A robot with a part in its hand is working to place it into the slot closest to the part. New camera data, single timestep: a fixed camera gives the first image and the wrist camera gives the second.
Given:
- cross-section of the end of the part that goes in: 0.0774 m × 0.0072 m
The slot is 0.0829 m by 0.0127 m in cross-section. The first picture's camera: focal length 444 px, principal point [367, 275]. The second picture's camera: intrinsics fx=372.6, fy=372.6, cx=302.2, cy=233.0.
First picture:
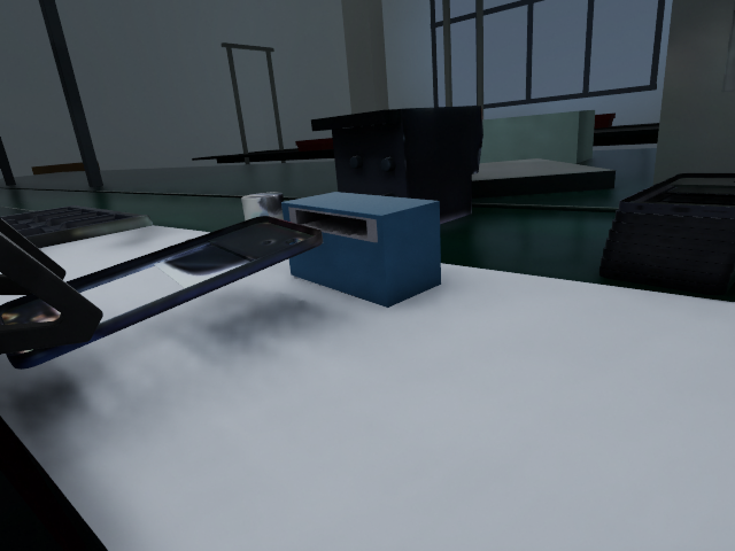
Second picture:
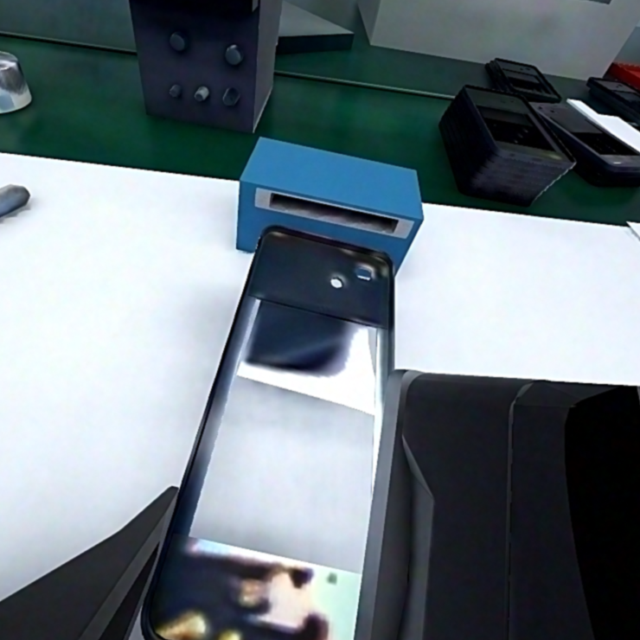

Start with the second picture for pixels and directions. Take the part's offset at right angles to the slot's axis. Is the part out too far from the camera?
No
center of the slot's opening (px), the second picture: [333, 213]

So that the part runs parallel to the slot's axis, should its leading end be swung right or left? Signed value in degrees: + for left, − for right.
1

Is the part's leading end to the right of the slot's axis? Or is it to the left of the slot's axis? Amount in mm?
0 mm
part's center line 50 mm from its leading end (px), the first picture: [226, 251]
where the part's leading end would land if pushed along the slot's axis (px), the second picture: [332, 210]
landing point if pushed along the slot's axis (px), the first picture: [327, 219]
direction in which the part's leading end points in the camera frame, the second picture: [0.16, -0.73, 0.66]

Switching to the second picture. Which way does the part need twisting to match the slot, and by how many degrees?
Counterclockwise, 3°

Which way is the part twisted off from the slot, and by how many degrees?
Clockwise, 3°
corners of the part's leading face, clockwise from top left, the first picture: [266, 215], [323, 230], [325, 240], [268, 224]
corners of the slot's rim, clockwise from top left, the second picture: [270, 192], [399, 219], [392, 234], [268, 207]
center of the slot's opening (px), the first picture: [328, 223]
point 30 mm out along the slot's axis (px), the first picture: [293, 231]
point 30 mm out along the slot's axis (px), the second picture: [329, 245]
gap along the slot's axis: 29 mm
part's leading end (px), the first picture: [293, 226]
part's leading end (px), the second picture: [328, 241]

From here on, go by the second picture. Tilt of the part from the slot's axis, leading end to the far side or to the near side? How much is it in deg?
near side, 6 degrees
